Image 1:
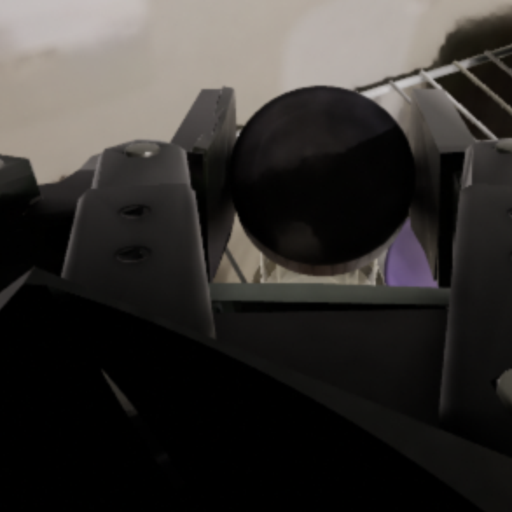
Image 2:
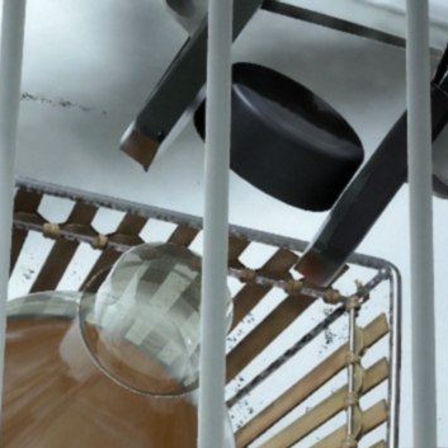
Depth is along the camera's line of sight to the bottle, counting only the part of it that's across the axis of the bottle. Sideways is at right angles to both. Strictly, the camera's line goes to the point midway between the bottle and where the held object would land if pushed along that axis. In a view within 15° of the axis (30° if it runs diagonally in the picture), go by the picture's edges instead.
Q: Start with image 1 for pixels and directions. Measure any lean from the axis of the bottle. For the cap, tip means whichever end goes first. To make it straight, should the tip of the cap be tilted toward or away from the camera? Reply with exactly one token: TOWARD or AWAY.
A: TOWARD
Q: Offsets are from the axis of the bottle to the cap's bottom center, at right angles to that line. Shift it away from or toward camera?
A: Away
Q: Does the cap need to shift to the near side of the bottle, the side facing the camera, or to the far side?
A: far
